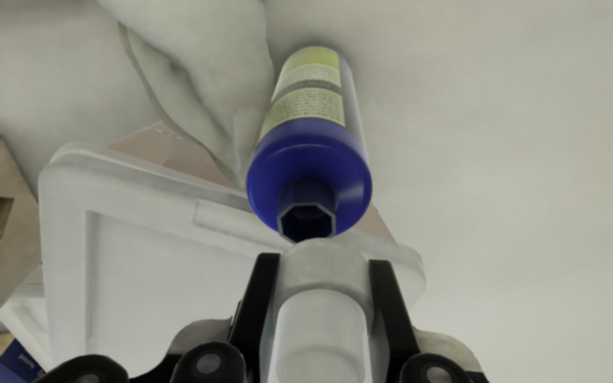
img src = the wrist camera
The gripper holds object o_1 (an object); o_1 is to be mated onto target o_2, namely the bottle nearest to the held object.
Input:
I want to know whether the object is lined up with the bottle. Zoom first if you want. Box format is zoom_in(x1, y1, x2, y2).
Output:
zoom_in(140, 93, 430, 383)
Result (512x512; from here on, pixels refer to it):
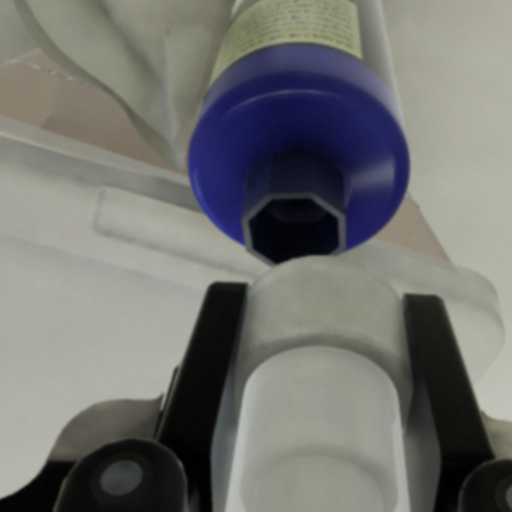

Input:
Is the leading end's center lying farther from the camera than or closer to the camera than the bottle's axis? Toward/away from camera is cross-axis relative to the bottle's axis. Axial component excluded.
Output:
Closer

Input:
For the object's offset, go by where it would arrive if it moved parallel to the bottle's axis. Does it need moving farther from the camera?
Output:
Yes.

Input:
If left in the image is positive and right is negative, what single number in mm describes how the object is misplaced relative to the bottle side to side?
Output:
-5.6 mm

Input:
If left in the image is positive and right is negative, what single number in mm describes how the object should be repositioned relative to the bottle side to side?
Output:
+5.6 mm

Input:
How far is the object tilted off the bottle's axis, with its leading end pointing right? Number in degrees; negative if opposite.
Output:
1

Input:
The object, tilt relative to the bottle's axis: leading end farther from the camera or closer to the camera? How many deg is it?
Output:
7° farther

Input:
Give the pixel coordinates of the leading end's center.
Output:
(322, 322)

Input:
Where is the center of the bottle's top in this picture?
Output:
(294, 234)

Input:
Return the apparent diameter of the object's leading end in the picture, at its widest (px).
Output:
166

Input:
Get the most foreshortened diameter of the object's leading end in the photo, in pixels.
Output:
128

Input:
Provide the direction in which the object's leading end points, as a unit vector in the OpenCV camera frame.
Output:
[0.06, -0.47, 0.88]

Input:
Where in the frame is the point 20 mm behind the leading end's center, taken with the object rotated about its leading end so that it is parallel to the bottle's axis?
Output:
(321, 432)

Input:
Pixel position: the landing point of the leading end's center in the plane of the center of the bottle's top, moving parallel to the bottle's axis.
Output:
(322, 227)

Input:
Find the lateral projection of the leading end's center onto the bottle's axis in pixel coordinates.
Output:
(288, 329)

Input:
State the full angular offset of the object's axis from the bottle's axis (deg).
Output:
7
